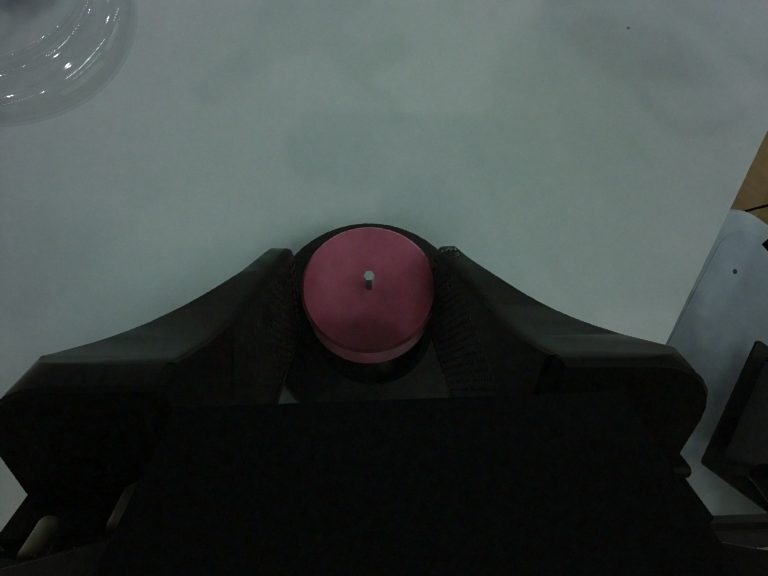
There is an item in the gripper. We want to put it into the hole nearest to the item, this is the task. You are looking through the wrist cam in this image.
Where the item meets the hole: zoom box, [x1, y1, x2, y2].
[260, 150, 520, 410]
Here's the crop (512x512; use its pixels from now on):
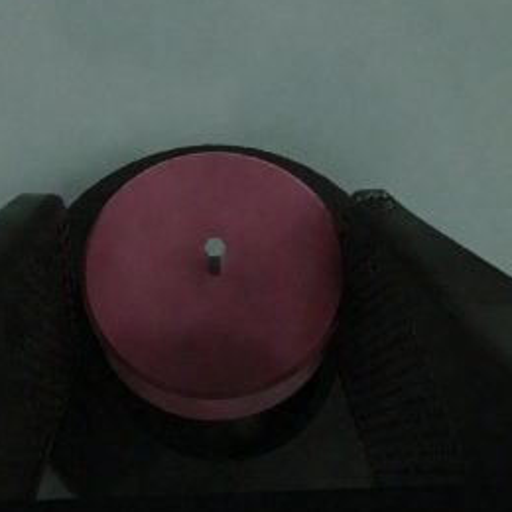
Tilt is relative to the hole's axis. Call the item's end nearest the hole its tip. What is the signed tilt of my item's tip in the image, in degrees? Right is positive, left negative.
8°
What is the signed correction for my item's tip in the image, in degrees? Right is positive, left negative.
-8°
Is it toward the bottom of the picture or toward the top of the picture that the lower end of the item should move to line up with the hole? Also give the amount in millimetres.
Down, 5.0 mm
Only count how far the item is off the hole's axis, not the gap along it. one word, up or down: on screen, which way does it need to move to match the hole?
down
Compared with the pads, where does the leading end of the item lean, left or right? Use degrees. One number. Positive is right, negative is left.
-1
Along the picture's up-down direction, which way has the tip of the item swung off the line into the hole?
Downward
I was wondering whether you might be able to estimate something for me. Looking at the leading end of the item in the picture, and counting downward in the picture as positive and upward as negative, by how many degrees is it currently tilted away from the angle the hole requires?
+12°
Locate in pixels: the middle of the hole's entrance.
[224, 341]
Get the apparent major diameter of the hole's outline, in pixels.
237 px
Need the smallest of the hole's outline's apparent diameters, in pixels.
232 px
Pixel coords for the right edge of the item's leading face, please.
[336, 298]
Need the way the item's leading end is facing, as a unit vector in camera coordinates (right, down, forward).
[-0.02, 0.38, 0.93]
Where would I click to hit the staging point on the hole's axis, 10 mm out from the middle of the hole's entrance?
[234, 334]
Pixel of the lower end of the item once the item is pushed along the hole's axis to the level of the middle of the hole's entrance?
[209, 309]
